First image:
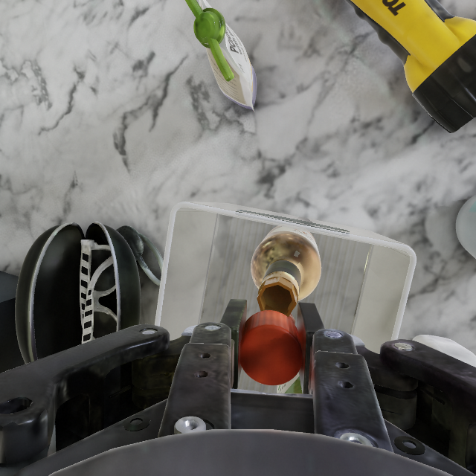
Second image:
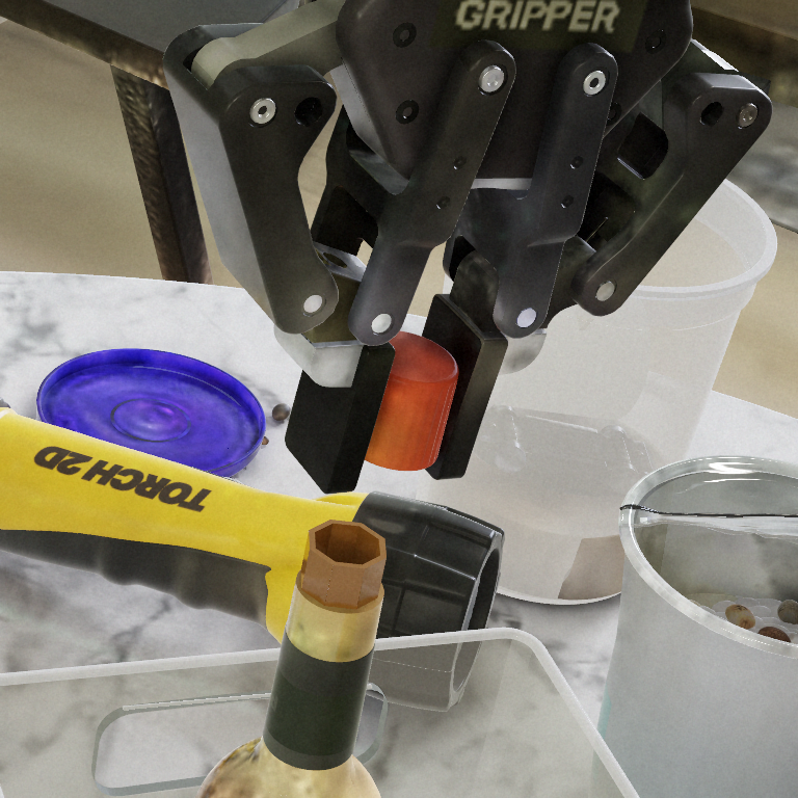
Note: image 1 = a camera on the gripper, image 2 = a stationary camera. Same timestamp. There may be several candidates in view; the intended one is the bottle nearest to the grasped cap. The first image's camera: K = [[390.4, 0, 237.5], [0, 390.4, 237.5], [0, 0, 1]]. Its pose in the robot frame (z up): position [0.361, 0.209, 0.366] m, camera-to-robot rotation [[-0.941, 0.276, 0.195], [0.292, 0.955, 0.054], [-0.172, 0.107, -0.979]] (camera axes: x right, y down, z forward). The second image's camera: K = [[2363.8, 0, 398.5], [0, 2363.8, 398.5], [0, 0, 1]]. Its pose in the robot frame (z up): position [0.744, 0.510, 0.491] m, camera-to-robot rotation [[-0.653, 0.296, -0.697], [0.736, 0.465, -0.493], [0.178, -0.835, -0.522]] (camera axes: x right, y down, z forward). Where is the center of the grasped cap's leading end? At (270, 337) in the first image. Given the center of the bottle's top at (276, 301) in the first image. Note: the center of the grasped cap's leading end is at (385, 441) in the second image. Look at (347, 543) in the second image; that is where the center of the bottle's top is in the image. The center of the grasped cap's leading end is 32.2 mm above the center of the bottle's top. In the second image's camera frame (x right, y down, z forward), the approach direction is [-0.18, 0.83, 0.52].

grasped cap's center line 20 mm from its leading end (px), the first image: (270, 359)
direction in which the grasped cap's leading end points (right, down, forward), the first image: [0.07, -0.14, 0.99]
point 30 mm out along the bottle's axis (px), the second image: (370, 434)
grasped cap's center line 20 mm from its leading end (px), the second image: (411, 364)
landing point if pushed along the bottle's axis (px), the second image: (360, 559)
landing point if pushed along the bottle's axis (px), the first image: (276, 313)
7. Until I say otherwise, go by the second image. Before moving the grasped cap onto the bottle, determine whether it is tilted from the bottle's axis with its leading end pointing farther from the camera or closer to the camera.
closer
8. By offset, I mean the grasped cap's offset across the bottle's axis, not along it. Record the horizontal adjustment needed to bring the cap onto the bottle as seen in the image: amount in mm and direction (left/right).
3.7 mm left
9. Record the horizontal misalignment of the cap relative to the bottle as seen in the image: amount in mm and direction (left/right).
3.7 mm right
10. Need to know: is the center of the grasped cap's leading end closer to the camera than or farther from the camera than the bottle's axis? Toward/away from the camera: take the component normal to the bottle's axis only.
closer
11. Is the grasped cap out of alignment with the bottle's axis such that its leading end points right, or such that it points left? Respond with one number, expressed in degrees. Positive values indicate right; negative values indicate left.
-6
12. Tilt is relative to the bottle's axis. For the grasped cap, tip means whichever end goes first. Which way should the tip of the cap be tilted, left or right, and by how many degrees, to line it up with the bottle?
Right, 6 degrees
